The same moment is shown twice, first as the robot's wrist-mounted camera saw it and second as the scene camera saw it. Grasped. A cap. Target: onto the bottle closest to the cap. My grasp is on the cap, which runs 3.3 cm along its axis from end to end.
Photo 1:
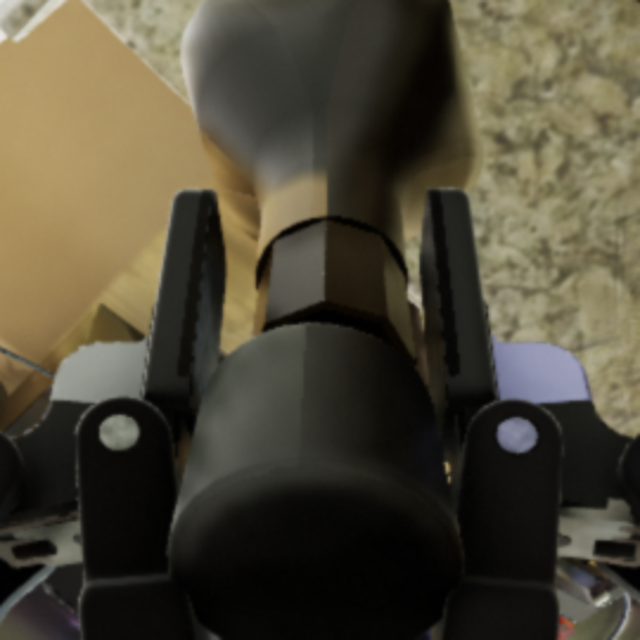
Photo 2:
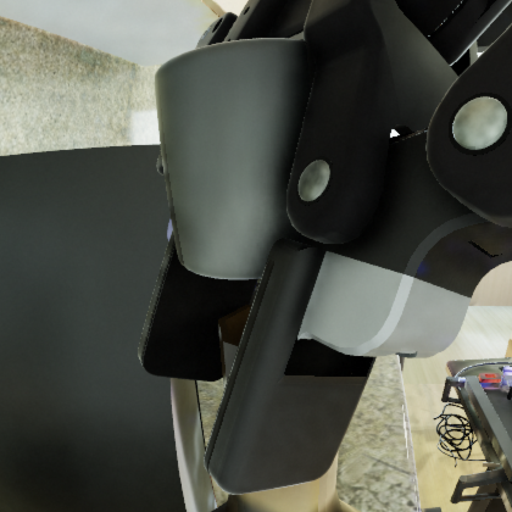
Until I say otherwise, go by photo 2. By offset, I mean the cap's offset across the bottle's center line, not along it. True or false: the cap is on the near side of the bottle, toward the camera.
True
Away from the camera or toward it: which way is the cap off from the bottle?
toward
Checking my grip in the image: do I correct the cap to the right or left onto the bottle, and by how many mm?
Right, 2.5 mm
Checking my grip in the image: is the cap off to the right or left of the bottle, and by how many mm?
Left, 2.5 mm
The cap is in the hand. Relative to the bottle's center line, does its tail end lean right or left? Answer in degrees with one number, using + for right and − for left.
-7
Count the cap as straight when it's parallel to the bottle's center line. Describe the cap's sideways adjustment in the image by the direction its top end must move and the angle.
Right, 7°
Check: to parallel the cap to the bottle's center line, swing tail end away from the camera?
yes
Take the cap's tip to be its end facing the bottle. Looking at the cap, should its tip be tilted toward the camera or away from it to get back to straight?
toward
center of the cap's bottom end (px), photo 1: (317, 417)
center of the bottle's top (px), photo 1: (330, 368)
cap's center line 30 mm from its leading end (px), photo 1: (315, 563)
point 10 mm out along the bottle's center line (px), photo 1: (330, 409)
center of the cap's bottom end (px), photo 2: (265, 249)
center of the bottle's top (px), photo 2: (279, 324)
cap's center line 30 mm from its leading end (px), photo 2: (246, 78)
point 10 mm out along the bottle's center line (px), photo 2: (279, 277)
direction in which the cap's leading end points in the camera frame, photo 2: [0.09, 0.97, 0.24]
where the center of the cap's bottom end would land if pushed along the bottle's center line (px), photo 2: (266, 332)
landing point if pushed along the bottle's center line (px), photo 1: (319, 347)
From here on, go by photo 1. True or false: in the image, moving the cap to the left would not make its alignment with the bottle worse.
False
